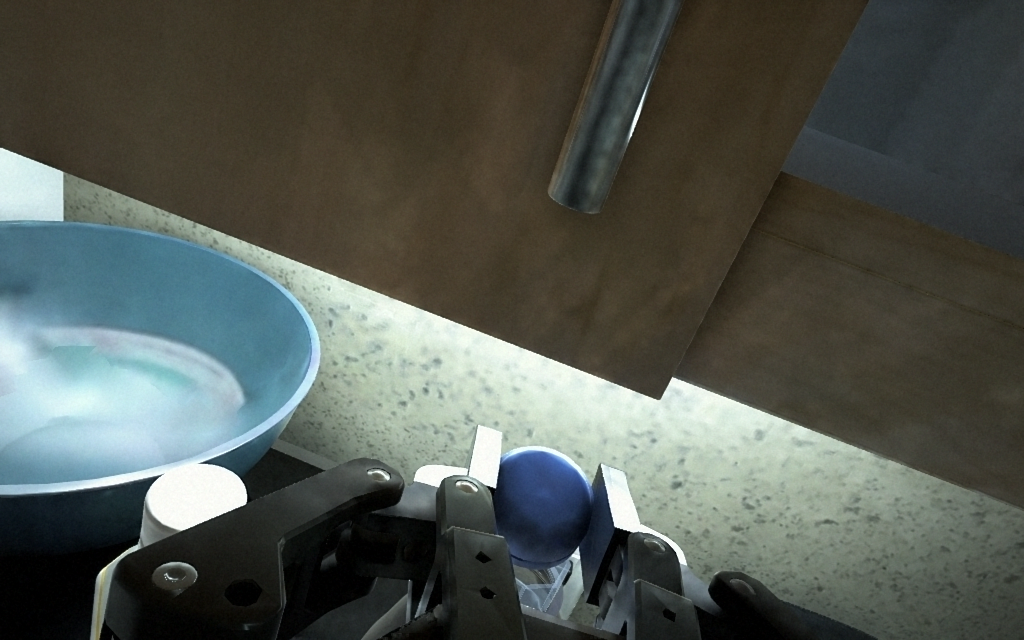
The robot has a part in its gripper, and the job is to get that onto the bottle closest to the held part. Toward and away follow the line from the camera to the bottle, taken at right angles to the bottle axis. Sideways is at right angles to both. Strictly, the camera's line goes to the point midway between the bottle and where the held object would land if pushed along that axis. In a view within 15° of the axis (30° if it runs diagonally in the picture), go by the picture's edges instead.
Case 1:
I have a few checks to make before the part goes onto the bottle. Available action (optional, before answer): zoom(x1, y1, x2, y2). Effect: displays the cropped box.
zoom(450, 460, 630, 640)
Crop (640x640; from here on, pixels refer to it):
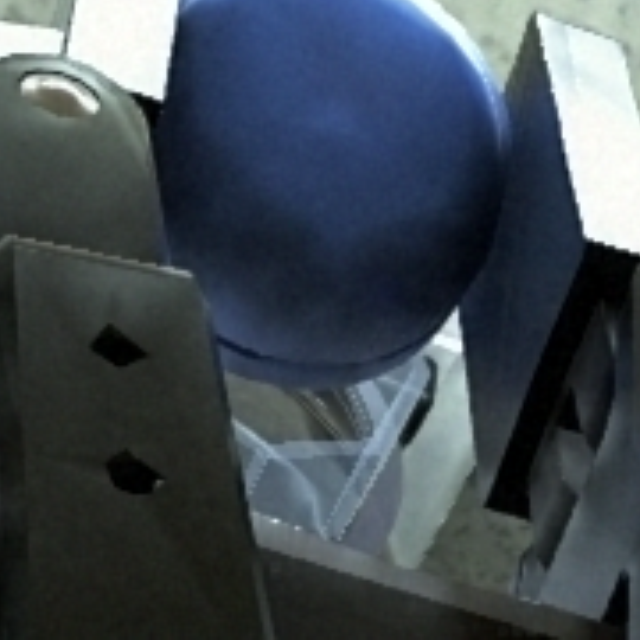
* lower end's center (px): (286, 197)
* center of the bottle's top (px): (277, 323)
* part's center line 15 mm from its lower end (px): (335, 100)
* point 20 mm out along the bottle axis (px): (358, 153)
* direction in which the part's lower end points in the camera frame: [-0.23, 0.71, 0.67]
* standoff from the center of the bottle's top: 1.25 cm
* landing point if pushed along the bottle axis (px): (238, 302)
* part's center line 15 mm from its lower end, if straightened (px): (348, 63)
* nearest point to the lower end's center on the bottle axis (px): (326, 219)

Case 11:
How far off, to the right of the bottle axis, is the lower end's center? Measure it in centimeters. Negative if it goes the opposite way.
-0.36

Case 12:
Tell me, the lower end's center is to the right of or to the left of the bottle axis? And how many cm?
left, 0.36 cm

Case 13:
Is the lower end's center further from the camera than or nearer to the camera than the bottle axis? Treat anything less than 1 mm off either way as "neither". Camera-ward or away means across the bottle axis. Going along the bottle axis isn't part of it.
neither

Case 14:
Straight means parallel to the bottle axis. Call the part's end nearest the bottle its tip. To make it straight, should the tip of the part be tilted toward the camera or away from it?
The tip should be tilted 16° toward the camera.

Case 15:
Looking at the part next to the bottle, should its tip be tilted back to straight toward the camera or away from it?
Its tip should be tilted back toward the camera.
